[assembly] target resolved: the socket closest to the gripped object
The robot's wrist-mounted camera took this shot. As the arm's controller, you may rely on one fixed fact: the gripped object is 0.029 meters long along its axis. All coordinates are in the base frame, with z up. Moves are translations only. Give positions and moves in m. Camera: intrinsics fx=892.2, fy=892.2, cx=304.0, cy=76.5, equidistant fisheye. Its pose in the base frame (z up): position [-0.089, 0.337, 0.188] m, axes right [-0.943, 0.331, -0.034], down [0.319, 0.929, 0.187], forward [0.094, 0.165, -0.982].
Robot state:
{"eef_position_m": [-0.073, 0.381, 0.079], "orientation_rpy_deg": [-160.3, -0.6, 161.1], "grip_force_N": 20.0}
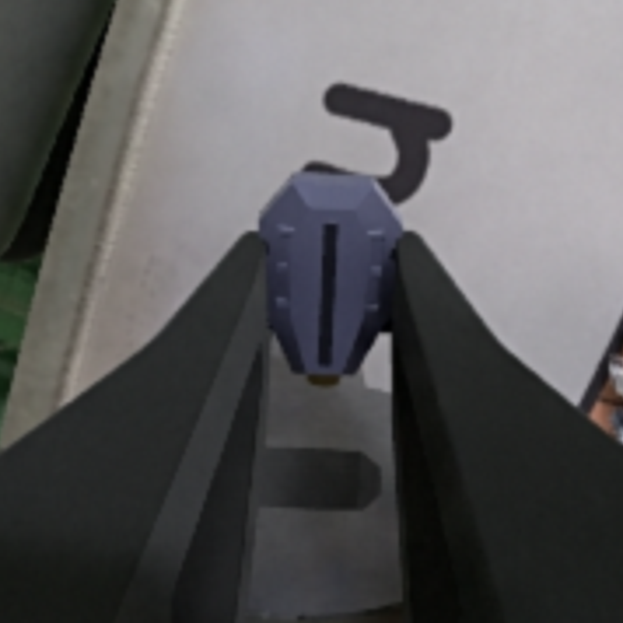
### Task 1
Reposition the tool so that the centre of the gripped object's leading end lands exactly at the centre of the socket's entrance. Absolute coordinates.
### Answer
[-0.064, 0.398, 0.076]
